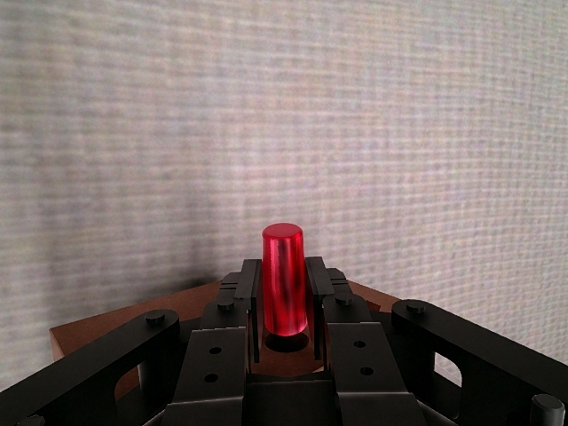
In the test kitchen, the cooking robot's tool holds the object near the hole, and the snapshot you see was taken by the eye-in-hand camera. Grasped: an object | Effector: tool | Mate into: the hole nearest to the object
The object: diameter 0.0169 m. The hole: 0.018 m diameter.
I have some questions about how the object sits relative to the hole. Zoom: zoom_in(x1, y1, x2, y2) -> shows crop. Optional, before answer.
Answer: zoom_in(160, 196, 390, 426)
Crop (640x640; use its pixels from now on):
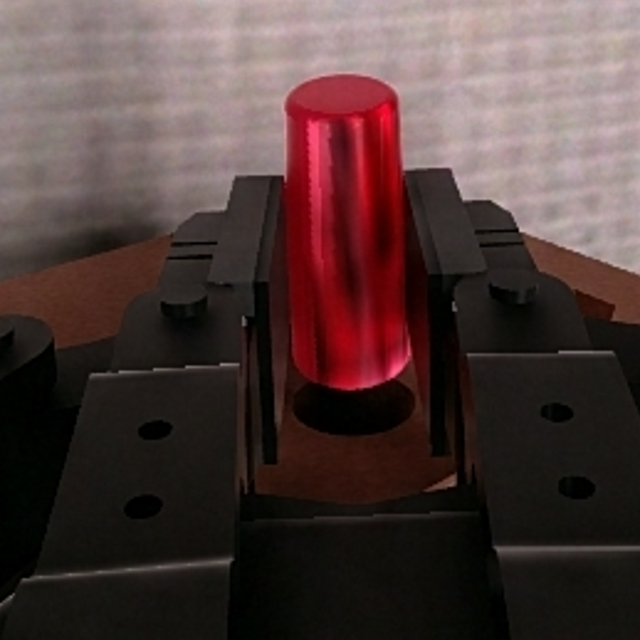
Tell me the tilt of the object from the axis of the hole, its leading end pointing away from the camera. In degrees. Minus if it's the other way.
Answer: 10
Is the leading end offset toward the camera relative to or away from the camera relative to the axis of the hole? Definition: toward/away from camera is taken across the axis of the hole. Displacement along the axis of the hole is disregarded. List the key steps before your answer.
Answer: Leading end at [351, 351], hole at [353, 402]
Gap along the axis ≈ 6.8 mm
Pushed straight in, it lands at [352, 394]
Its miss has a component of 7.6 px away from the camera
Scale that way ≈ 3.5 px/mm
Offset = 7.6 / 3.5 = 2.2 mm
Answer: away
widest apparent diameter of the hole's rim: 125 px
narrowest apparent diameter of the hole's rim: 64 px
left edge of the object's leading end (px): [292, 353]
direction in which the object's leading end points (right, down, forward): [0.03, 0.93, 0.37]
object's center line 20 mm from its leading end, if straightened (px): [348, 221]
